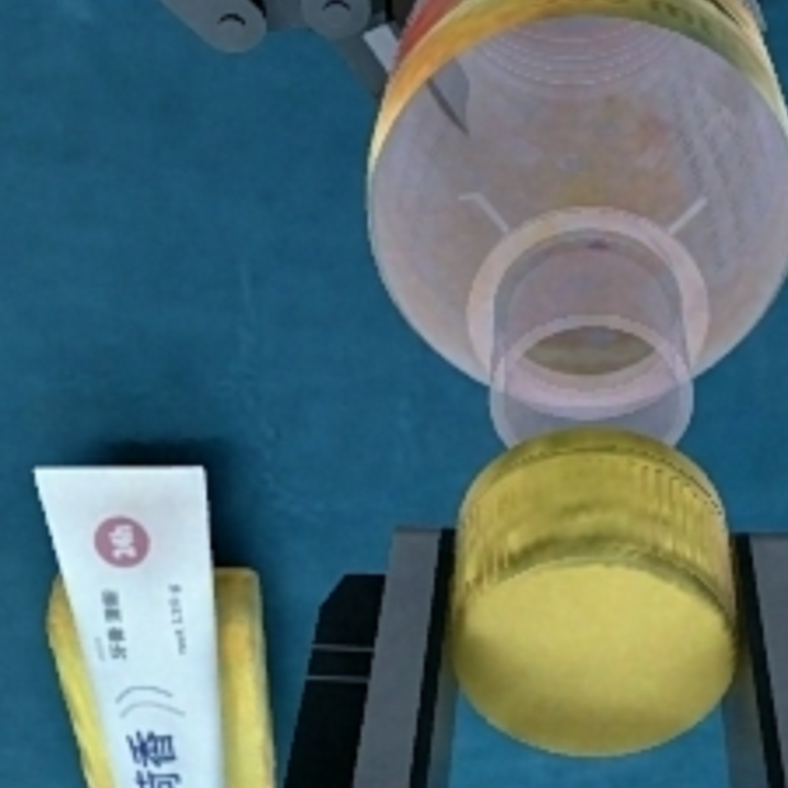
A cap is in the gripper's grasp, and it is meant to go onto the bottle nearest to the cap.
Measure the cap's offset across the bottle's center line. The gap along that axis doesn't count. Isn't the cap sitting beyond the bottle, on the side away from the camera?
Yes
